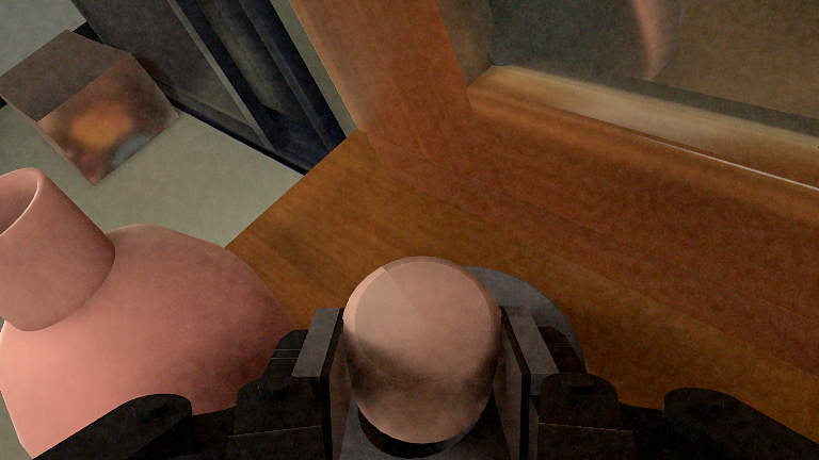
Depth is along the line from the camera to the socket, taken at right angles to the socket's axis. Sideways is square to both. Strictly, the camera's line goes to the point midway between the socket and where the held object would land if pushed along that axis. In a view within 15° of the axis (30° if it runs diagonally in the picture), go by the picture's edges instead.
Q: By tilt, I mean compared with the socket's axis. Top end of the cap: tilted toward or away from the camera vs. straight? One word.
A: toward
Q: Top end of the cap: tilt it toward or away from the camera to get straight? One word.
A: away
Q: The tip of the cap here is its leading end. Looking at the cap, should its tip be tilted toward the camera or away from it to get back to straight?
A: toward
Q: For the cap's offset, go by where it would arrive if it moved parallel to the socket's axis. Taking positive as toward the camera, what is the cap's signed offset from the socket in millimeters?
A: +1.6 mm
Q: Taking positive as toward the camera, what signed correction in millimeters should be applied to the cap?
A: -1.6 mm
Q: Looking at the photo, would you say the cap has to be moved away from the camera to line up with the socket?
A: Yes
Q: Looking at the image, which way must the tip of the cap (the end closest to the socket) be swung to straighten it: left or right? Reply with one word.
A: right
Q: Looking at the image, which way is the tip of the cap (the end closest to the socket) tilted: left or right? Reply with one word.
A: left
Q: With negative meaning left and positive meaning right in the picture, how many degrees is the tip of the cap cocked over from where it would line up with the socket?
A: -12.8°
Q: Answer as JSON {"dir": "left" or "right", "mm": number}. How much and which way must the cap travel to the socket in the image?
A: {"dir": "left", "mm": 2.5}
